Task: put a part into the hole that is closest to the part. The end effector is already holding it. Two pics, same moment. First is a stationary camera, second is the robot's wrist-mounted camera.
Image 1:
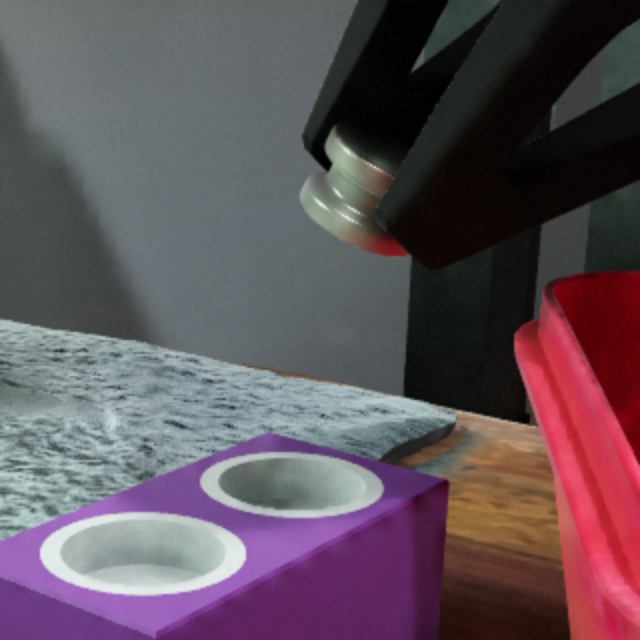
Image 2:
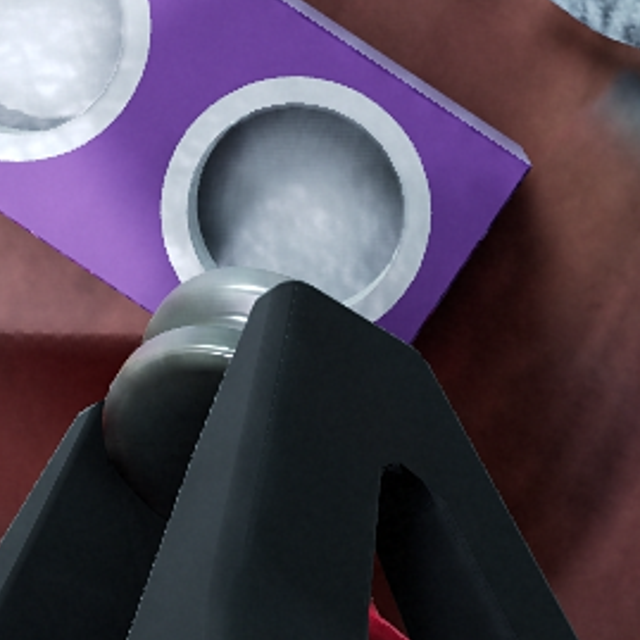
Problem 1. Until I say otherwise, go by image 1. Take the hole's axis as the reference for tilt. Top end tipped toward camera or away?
toward

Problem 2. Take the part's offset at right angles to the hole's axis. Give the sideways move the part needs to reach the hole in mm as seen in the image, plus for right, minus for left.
-7 mm

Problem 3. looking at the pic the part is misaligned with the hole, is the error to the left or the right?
to the right

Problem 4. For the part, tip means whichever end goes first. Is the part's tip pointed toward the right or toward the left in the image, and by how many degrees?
Toward the left, 23°

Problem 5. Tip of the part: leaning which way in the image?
Left

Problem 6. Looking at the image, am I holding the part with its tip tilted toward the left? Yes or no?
Yes
